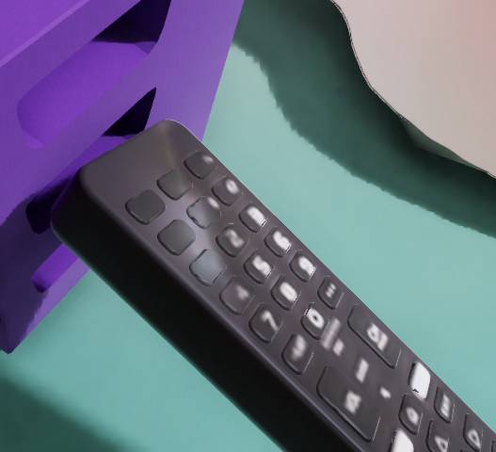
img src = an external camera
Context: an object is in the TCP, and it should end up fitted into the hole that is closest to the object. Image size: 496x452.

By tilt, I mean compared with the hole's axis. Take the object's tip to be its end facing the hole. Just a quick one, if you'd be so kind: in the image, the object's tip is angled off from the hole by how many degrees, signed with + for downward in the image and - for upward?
-9°

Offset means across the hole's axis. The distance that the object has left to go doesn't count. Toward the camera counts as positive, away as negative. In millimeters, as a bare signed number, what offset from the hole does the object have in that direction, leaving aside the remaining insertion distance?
10.3

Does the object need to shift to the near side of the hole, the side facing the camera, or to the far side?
far

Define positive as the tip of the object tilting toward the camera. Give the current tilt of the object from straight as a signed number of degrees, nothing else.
8

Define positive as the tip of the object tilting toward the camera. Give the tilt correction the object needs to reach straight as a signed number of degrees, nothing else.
-8

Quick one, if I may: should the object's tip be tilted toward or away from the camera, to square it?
Away

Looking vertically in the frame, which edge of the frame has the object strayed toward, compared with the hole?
The top edge

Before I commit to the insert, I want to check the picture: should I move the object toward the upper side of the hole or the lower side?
Move it toward the lower side in the picture.

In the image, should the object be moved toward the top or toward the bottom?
Bottom
